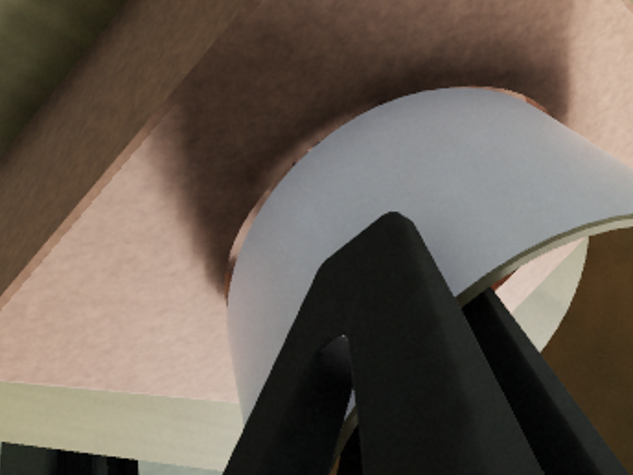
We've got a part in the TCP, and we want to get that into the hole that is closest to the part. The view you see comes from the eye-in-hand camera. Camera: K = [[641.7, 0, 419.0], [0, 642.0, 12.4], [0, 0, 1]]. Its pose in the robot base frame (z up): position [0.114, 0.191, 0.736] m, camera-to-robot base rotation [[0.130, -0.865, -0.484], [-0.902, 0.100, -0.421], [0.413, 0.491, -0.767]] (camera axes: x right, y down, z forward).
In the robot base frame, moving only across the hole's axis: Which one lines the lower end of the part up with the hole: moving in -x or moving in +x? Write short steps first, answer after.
Move right ≈ 0.4 mm, along [0.43, -0.90, 0.00]
Move away from the camera ≈ 3.9 mm, along [-0.90, -0.43, 0.00]
x: 0.4 × 0.43 + 3.9 × -0.9 = -3.3 mm
Answer: -x

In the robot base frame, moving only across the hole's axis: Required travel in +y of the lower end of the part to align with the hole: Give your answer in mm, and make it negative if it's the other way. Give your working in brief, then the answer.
Move right ≈ 0.4 mm, along [0.43, -0.90, 0.00]
Move away from the camera ≈ 3.9 mm, along [-0.90, -0.43, 0.00]
y: 0.4 × -0.9 + 3.9 × -0.43 = -2.0 mm
Answer: -2.0

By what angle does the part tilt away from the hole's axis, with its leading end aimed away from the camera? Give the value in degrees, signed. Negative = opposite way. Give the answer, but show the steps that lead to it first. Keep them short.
If it were straight, the part would be seen about 59° from end-on
It's seen about 43° from end-on
Its tail end leans 59 - 43 = 16° toward the camera, so its leading end points away from the camera
Answer: 16

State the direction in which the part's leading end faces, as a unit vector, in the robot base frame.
[-0.29, -0.04, -0.95]

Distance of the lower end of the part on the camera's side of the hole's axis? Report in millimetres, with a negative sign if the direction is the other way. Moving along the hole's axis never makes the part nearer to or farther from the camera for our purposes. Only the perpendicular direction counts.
3.9

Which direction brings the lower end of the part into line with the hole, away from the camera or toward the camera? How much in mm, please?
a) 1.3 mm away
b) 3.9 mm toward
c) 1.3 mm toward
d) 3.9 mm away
d

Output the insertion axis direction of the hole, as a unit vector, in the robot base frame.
[0.00, 0.00, -1.00]

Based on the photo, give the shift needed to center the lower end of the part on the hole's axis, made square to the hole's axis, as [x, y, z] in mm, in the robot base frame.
[-3.3, -2.0, 0.0]

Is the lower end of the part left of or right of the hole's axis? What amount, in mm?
Left, 0.4 mm

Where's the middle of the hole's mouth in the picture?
(413, 237)

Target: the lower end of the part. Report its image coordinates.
(432, 277)

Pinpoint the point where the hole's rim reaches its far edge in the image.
(457, 319)

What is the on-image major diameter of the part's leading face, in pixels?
412 px

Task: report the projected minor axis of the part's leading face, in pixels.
311 px

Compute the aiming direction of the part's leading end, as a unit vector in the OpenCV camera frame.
[-0.39, -0.22, 0.89]

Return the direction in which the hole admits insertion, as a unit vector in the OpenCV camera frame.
[-0.41, -0.49, 0.77]

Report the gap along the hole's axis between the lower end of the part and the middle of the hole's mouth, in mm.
12.7 mm

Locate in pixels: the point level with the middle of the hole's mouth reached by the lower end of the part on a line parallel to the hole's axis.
(407, 229)
